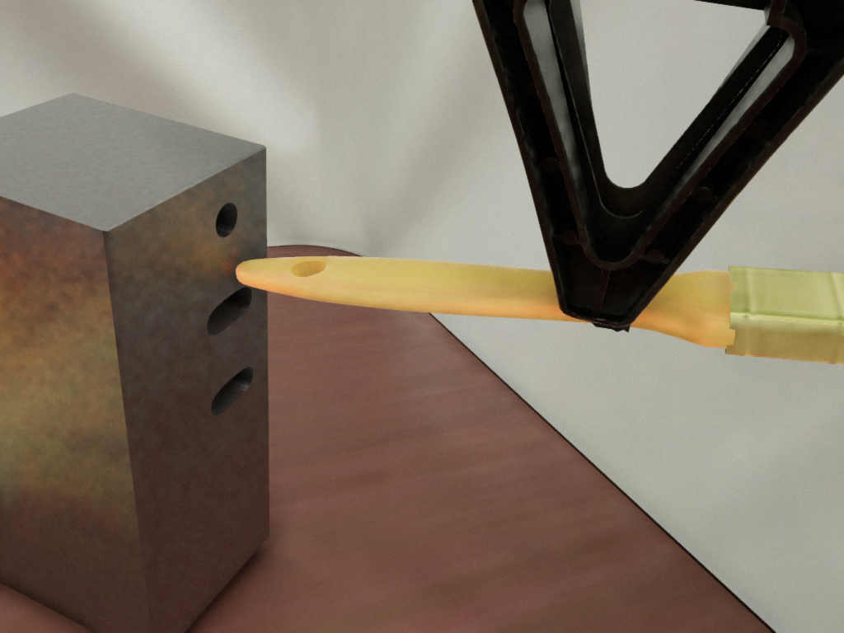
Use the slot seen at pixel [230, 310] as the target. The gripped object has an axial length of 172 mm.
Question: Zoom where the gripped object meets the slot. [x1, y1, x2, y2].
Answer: [210, 140, 510, 440]
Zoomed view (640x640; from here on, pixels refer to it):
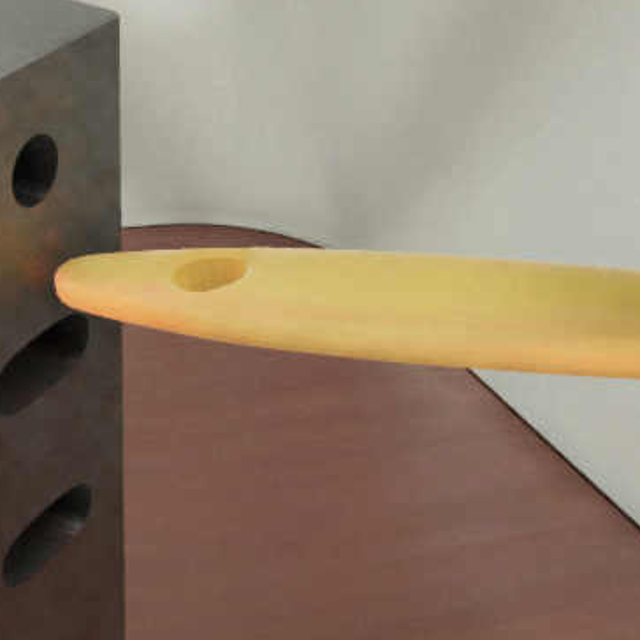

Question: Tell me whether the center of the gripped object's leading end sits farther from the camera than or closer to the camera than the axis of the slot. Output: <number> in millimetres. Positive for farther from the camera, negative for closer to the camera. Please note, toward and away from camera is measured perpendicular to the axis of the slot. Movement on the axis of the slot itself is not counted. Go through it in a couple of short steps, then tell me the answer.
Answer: Leading end at [58, 279], slot at [42, 363]
Gap along the axis ≈ 1.8 mm
Pushed straight in, it lands at [44, 275]
Its miss has a component of 27.8 px closer to the camera
Scale that way ≈ 4.97 px/mm
Offset = 27.8 / 4.97 = 5.6 mm
Answer: -5.6

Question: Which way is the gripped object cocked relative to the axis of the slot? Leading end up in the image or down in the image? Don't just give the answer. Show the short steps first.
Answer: Leading end at [58, 279]
50 mm back along its center line: [523, 315]
If it were straight, that would be at [493, 425]
The difference has a component of 115.4 px up in the image
At about 10.36 px/mm, that's 115.4 / 10.36 = 11.1 mm
Its tail end leans asin(11.1 / 50) = 13° that way, so its leading end points down in the image
Answer: down

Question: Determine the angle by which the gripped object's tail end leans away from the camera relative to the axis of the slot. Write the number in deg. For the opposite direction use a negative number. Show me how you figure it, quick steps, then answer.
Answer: If it were straight, the gripped object would be seen about 59° from end-on
It's seen about 62° from end-on
Its tail end leans 62 - 59 = 3° farther from the camera, so its leading end points closer to the camera
Answer: 3

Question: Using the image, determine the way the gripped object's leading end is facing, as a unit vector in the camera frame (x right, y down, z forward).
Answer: [-0.96, -0.08, 0.27]

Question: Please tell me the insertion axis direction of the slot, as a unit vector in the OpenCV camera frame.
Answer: [-0.90, -0.30, 0.32]
